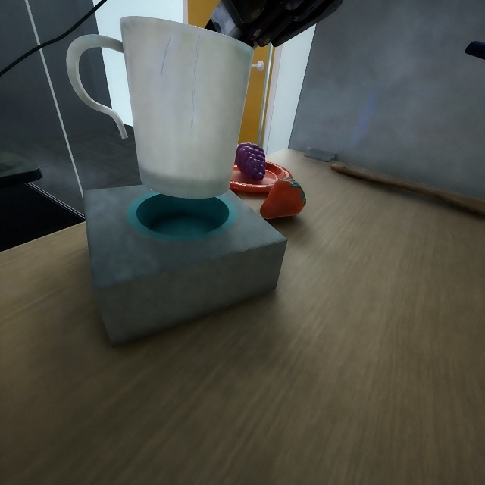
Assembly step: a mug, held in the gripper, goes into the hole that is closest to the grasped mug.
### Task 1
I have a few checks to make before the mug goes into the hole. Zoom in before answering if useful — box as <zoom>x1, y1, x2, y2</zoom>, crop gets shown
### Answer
<zoom>10, 0, 310, 300</zoom>
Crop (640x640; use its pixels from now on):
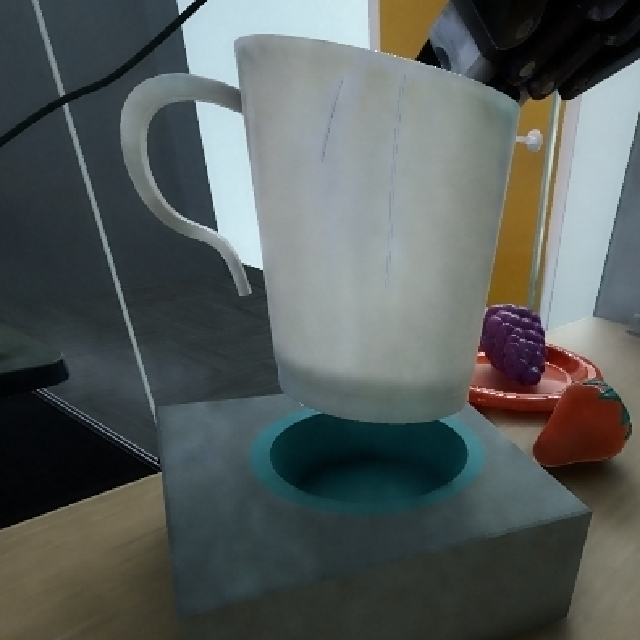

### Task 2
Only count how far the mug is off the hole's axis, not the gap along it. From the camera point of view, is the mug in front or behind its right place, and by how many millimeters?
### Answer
Behind, 9 mm

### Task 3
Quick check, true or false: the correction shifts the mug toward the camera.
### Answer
True

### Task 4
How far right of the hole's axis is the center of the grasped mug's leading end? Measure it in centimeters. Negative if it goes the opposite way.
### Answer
0.2

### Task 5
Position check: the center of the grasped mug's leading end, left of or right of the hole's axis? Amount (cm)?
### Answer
0.2 cm right

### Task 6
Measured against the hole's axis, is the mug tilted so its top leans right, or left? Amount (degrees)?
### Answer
4° right

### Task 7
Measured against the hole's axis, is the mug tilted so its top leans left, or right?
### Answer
right

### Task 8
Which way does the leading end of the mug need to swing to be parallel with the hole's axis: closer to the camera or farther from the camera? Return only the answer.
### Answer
farther
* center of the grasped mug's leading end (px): (377, 387)
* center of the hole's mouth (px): (372, 448)
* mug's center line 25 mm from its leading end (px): (380, 311)
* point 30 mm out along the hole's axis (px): (369, 364)
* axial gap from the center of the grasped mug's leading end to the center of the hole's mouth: 1.9 cm
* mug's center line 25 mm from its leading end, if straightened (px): (374, 312)
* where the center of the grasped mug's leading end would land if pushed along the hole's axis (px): (378, 436)
